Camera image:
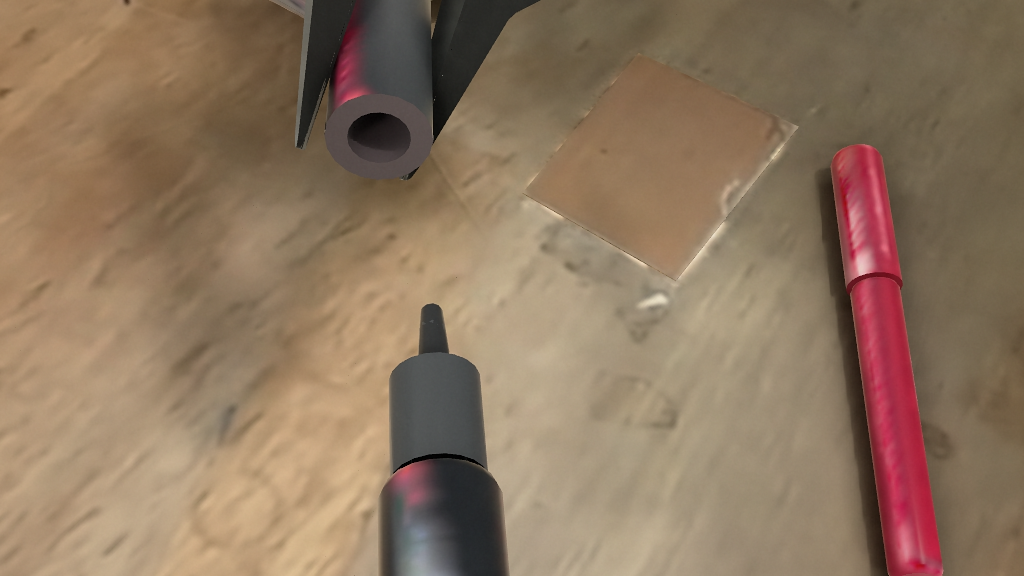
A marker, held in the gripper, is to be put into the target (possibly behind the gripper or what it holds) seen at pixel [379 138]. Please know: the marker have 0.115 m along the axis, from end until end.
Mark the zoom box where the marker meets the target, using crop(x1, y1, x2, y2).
crop(190, 0, 710, 520)
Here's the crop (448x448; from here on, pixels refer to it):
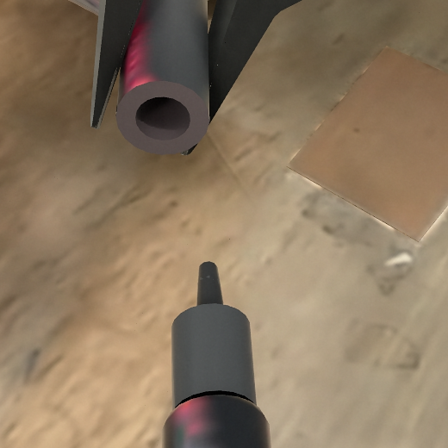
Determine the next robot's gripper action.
Shift the marker 7.5 mm to the left and 10.6 mm nearer to the camera. Then push it straight in.
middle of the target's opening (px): (162, 119)
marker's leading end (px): (207, 266)
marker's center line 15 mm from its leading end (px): (211, 342)
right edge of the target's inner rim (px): (190, 119)
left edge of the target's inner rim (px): (135, 118)
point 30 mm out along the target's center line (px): (157, 248)
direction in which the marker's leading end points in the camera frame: [-0.08, -0.73, 0.68]
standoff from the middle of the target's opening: 23.4 mm
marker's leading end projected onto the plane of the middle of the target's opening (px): (206, 168)
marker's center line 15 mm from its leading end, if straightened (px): (208, 341)
